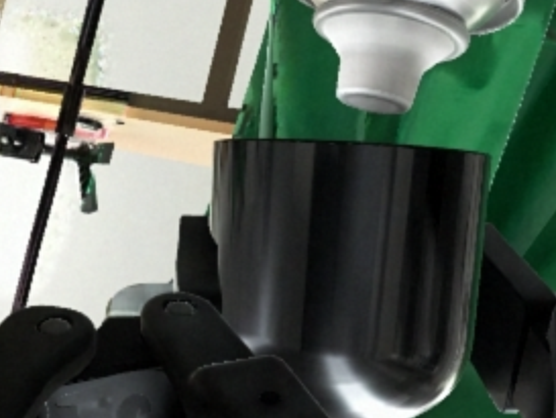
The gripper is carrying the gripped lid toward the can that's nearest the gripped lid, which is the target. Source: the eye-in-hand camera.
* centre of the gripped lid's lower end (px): x=347, y=149
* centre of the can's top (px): x=372, y=104
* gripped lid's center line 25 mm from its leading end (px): x=338, y=274
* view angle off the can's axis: 76°
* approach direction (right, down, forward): [0.23, -0.97, 0.05]
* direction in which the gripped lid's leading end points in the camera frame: [0.06, -1.00, -0.05]
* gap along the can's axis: 12.0 mm
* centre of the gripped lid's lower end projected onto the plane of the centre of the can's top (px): x=361, y=90
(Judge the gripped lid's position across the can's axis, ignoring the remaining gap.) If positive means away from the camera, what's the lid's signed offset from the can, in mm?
-9.2 mm
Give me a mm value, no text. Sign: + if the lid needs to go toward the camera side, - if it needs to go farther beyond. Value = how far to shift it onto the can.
-9.2
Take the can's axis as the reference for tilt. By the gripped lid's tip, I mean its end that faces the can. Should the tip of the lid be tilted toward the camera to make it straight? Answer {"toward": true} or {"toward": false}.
{"toward": false}
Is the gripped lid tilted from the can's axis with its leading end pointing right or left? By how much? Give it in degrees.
left, 9°
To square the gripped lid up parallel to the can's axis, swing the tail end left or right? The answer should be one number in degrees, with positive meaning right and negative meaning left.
-9
